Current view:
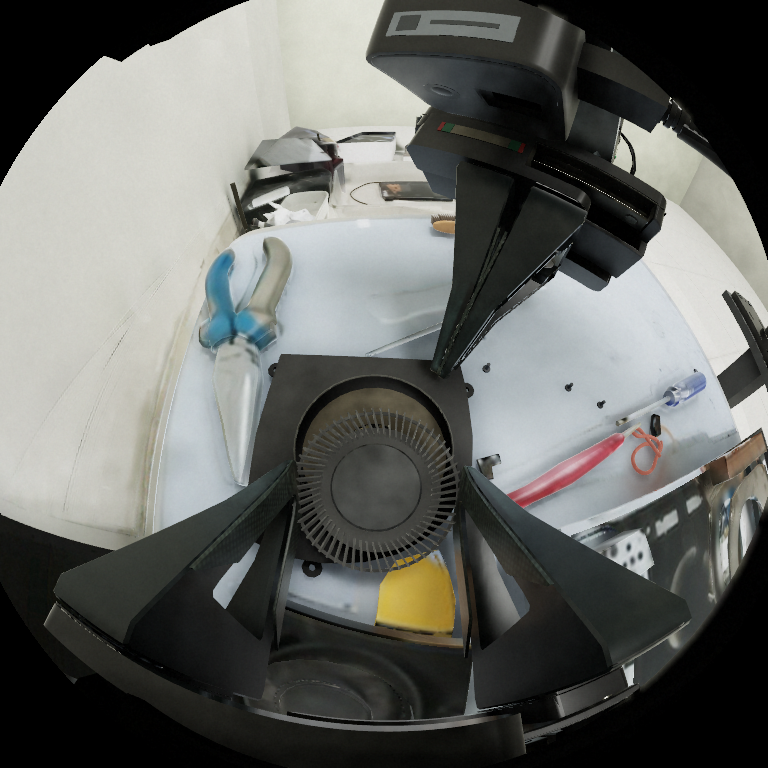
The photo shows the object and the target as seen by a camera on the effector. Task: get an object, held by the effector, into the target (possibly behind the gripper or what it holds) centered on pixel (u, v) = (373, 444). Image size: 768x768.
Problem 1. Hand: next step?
Move the object 1.3 mm to the left and 17.6 mm toward the top of the picture. Then push it straight in.
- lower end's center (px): (376, 488)
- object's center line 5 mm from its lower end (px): (376, 486)
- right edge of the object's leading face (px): (459, 486)
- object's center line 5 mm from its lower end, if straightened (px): (376, 486)
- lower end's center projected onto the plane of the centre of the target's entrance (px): (376, 489)
